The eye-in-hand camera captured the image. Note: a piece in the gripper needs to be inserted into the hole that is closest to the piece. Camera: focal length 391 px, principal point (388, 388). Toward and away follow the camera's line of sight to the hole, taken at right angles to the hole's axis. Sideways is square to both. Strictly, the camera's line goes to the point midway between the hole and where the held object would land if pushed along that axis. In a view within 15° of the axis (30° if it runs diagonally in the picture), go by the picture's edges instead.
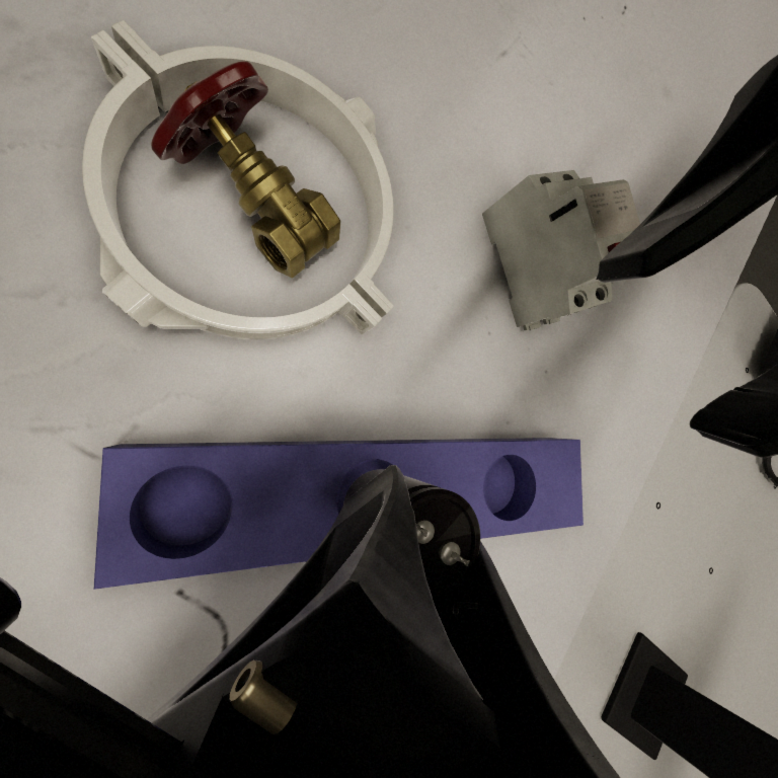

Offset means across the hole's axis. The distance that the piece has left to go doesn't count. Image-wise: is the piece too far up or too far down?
Too far down

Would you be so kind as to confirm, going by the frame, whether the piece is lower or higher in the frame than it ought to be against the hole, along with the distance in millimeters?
Lower, 2 mm

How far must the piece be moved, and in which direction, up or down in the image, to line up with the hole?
2 mm up

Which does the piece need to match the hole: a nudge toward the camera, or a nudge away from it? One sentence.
It needs a nudge away from the camera.
